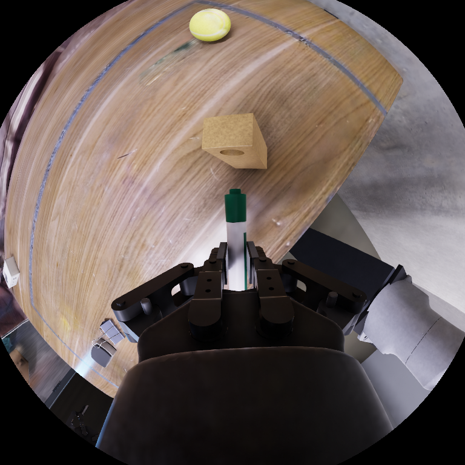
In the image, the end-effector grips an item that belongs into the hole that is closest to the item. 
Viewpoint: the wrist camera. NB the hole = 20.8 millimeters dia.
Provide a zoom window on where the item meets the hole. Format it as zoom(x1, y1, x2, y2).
zoom(150, 120, 310, 280)
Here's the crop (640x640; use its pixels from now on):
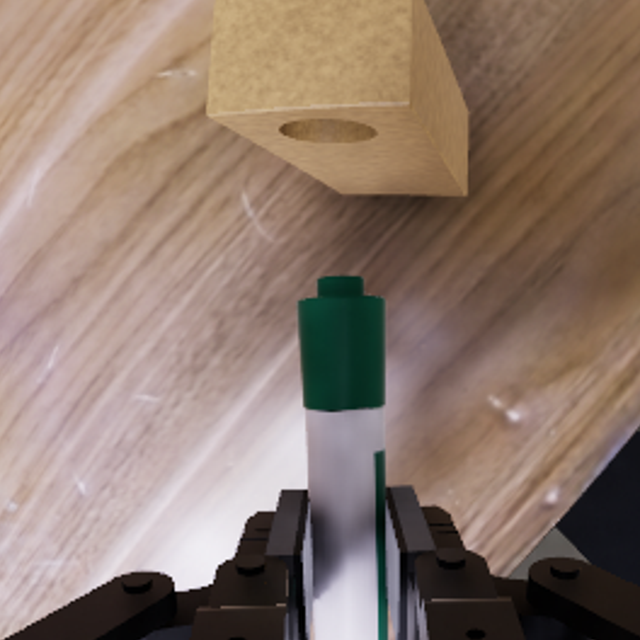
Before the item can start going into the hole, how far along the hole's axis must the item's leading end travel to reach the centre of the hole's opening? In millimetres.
31 mm
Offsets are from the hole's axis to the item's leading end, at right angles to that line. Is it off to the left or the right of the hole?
right
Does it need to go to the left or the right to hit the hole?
left
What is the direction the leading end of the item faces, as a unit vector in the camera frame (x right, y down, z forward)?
[-0.03, -0.99, -0.13]
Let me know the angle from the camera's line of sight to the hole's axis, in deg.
75
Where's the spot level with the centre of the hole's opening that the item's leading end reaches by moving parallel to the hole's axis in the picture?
(345, 132)
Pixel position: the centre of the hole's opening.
(328, 131)
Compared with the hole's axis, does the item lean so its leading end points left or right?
left
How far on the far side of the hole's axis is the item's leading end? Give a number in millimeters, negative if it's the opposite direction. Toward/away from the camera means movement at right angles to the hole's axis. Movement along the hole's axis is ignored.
0
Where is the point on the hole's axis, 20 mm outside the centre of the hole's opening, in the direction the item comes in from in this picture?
(324, 223)
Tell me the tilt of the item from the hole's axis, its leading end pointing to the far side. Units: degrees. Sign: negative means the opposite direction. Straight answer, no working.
4
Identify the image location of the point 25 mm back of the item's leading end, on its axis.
(344, 396)
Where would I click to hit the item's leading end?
(340, 277)
